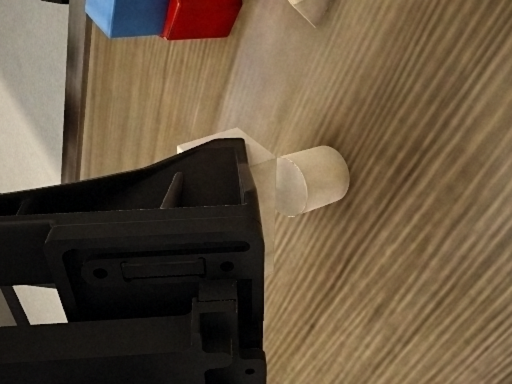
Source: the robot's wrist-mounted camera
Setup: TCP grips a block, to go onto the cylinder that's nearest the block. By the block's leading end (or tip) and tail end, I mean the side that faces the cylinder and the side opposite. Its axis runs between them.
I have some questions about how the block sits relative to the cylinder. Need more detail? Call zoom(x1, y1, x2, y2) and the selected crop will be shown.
zoom(150, 90, 370, 310)
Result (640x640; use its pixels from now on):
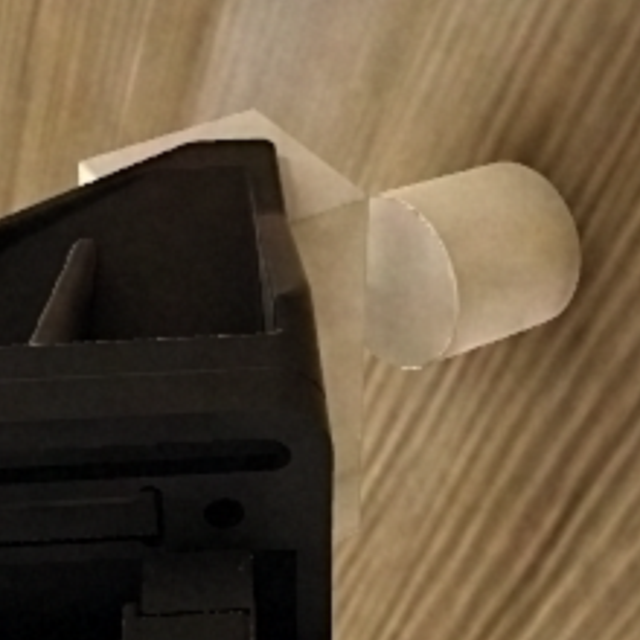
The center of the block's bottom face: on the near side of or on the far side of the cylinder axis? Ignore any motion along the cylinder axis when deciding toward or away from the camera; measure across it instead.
near side
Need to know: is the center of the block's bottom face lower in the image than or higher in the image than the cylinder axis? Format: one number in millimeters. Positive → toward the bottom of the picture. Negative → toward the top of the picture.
2.6
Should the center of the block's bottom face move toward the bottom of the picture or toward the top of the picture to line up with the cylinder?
up
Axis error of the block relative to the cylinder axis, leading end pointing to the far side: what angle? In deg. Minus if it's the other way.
-12
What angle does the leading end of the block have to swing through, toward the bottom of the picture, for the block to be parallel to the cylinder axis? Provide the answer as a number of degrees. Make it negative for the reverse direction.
3
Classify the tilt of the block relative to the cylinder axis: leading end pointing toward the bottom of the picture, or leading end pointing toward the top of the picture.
up
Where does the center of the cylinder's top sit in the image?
(390, 283)
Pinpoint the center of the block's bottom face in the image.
(309, 327)
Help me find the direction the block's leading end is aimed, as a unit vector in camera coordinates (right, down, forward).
[0.84, -0.32, 0.44]
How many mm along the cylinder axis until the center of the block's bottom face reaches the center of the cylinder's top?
20.1 mm
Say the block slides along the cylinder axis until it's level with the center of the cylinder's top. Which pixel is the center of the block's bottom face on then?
(404, 295)
